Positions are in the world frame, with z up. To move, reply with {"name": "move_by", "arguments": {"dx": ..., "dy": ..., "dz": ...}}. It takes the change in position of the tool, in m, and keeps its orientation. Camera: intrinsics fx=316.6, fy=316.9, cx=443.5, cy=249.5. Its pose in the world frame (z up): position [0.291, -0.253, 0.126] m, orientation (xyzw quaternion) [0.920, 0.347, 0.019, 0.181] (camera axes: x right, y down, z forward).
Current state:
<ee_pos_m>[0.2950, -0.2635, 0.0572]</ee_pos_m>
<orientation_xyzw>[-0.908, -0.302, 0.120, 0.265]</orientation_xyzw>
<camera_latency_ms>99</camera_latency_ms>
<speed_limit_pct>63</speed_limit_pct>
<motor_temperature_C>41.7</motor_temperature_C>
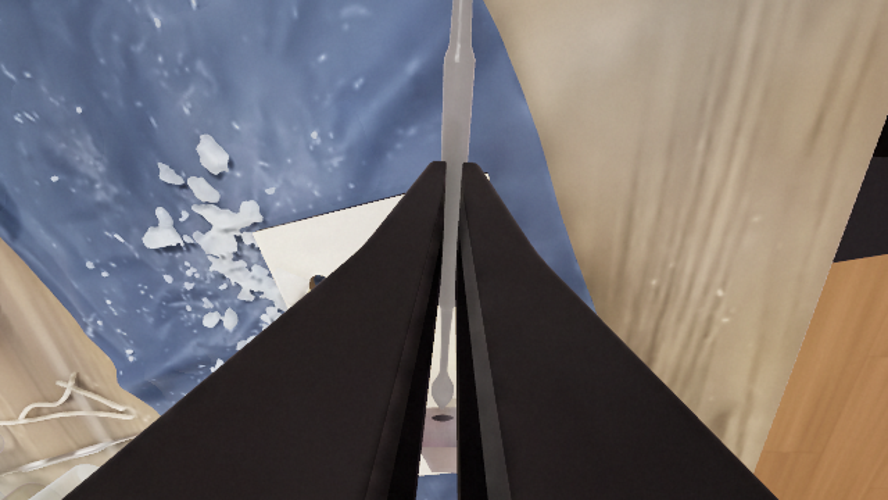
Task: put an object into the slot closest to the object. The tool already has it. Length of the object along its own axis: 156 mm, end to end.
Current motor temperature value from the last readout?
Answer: 41.7 C
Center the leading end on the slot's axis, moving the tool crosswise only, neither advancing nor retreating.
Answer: {"name": "move_by", "arguments": {"dx": 0.0004, "dy": -0.0005, "dz": 0.0016}}
